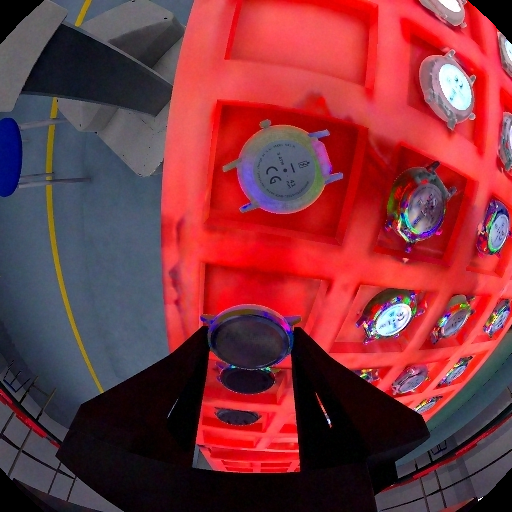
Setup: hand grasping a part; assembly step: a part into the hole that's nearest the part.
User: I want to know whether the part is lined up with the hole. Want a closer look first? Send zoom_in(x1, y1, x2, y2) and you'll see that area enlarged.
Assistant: zoom_in(140, 160, 400, 420)
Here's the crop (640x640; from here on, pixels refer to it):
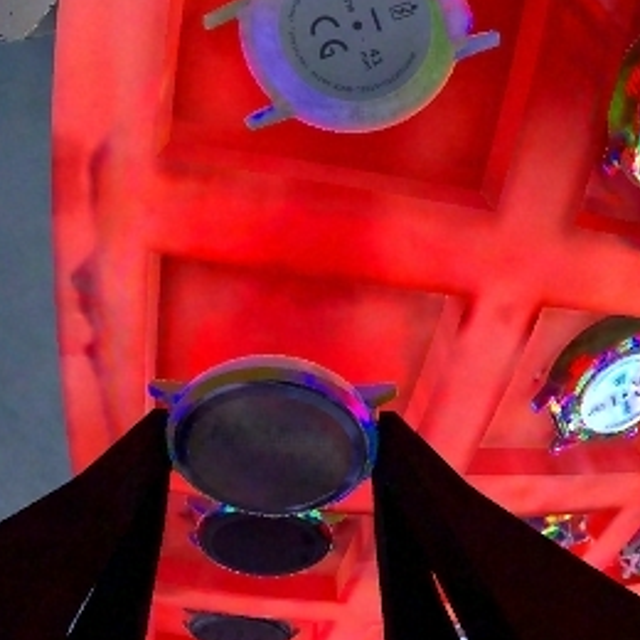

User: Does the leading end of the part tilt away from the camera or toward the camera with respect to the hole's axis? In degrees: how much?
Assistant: Away, 1.1°

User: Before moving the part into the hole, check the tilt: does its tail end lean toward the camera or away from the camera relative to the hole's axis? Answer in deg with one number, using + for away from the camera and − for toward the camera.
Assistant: -1.1

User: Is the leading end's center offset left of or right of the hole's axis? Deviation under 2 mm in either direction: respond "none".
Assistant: Left

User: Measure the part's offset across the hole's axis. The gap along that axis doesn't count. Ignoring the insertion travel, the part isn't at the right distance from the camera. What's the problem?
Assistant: It's too far from the camera.

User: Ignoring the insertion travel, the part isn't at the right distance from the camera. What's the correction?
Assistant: Bring it closer to the camera.

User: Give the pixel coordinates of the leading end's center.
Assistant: (273, 420)

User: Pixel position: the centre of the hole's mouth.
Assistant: (290, 380)

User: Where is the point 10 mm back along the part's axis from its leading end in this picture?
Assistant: (270, 453)

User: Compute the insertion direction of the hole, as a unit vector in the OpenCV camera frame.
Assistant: [0.03, -0.42, 0.91]

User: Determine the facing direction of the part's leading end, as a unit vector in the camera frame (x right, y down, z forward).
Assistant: [0.03, -0.40, 0.91]

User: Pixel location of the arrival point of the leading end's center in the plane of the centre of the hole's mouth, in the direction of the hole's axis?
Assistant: (276, 383)

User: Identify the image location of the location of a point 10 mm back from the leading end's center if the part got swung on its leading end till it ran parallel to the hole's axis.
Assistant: (271, 454)
